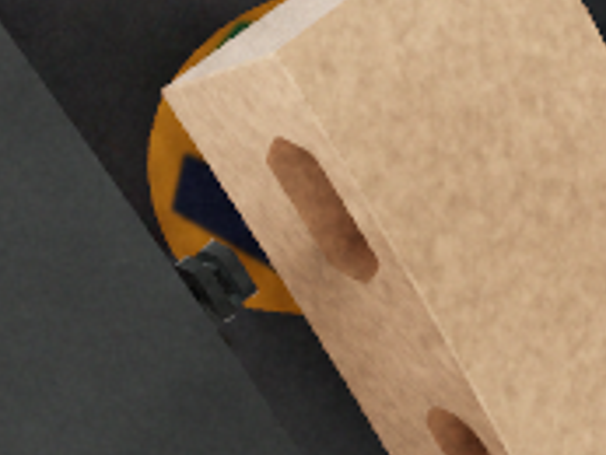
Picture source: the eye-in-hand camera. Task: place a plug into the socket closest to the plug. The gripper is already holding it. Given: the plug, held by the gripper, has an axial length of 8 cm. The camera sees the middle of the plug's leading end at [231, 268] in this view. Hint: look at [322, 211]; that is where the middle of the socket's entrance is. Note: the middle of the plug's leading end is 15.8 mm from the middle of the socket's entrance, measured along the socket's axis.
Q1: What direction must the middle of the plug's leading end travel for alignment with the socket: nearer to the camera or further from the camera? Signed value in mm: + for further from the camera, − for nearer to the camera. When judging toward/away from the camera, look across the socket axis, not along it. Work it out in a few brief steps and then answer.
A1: Leading end at [231, 268], socket at [322, 211]
Gap along the axis ≈ 15.8 mm
Pushed straight in, it lands at [310, 205]
Its miss has a component of 5.5 px further from the camera
Scale that way ≈ 2.8 px/mm
Offset = 5.5 / 2.8 = 2.0 mm
Final answer: -2.0

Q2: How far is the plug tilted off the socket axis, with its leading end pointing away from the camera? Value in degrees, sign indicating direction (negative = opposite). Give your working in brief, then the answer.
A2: If it were straight, the plug would be seen about 70° from end-on
It's seen about 70° from end-on
Its rear end leans 70 - 70 = 0°
Final answer: 0

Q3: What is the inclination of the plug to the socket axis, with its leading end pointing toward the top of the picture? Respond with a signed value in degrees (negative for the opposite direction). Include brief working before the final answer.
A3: Leading end at [231, 268]
10 mm back along its center line: [179, 310]
If it were straight, that would be at [178, 310]
The difference has a component of 0.7 px toward the bottom of the picture
At about 7.11 px/mm, that's 0.7 / 7.11 = 0.1 mm
Its rear end leans asin(0.1 / 10) = 1° that way, so its leading end points toward the top of the picture
Final answer: +1
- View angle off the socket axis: 66°
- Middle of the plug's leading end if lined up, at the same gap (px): [242, 275]
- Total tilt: 1°
